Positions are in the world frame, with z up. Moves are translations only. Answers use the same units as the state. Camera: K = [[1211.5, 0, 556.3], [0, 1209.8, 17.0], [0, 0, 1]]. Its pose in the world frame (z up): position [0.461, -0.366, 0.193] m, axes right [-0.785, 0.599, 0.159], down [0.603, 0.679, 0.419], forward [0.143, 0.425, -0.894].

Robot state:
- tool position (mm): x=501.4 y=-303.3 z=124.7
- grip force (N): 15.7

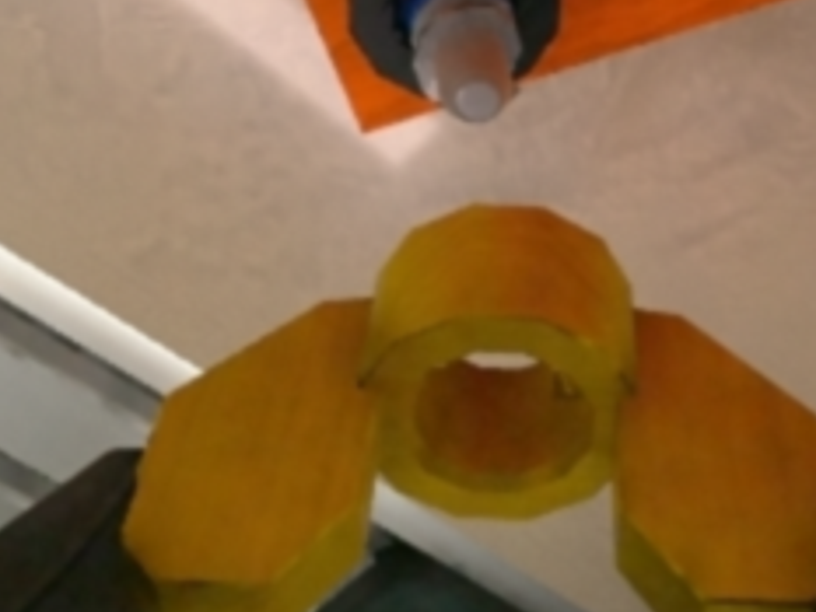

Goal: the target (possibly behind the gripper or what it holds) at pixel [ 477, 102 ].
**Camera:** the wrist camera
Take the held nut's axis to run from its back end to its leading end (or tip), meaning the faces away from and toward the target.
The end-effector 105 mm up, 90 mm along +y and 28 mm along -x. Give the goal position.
x=473.4 y=-213.3 z=229.7
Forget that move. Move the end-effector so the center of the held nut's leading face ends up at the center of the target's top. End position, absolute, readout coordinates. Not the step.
x=497.2 y=-308.1 z=99.8
